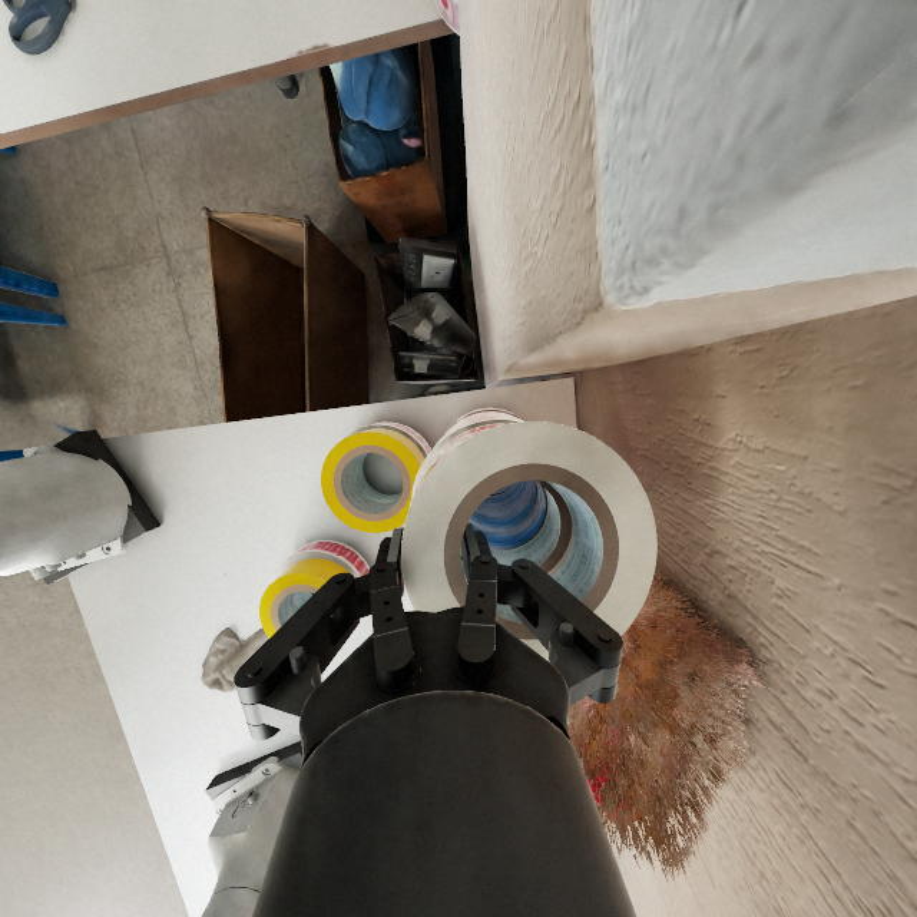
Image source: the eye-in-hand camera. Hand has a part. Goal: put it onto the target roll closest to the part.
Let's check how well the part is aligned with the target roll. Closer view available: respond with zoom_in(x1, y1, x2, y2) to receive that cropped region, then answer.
zoom_in(300, 370, 630, 700)
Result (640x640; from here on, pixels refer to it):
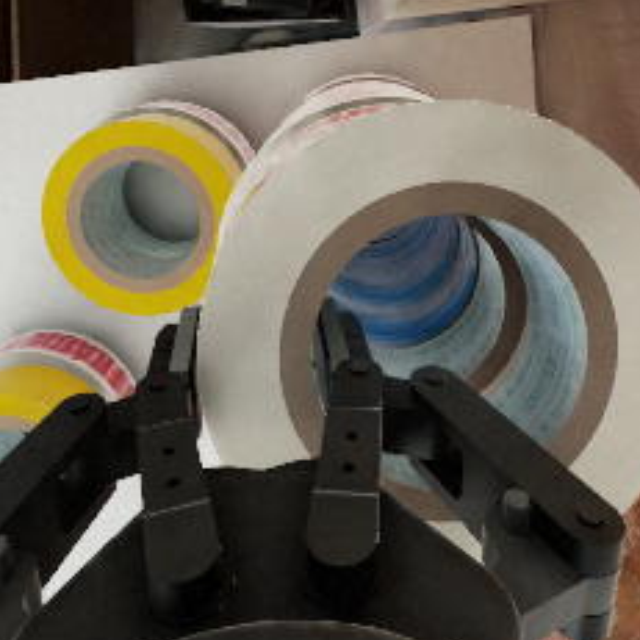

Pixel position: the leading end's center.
(416, 315)

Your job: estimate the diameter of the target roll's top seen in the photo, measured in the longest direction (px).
379 px

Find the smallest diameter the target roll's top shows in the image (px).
357 px

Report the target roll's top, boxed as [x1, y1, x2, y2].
[211, 114, 590, 472]

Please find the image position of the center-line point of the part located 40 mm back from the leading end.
(451, 353)

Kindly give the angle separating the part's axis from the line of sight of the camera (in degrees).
20°

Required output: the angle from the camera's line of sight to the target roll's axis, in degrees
22°

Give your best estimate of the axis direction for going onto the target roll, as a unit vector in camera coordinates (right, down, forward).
[0.05, -0.18, 0.98]

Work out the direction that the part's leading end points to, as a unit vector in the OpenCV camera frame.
[-0.07, -0.05, 1.00]

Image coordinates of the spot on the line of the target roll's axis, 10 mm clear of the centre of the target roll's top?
(399, 313)

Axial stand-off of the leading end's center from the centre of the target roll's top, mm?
Unclear at this size: about 5 to 31 mm. A closer look would help.

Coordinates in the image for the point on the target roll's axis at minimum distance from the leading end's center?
(402, 325)

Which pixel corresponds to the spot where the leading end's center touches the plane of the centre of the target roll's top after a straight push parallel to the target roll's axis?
(410, 292)

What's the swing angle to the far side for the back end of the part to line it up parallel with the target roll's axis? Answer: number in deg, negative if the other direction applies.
6

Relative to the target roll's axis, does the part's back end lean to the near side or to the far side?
Near side

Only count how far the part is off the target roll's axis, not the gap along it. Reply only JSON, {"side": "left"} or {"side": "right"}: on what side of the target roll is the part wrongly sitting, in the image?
{"side": "right"}

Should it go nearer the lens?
No

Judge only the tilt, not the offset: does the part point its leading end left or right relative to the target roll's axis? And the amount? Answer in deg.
Left, 9°

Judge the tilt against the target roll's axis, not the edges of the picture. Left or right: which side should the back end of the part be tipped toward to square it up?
Left
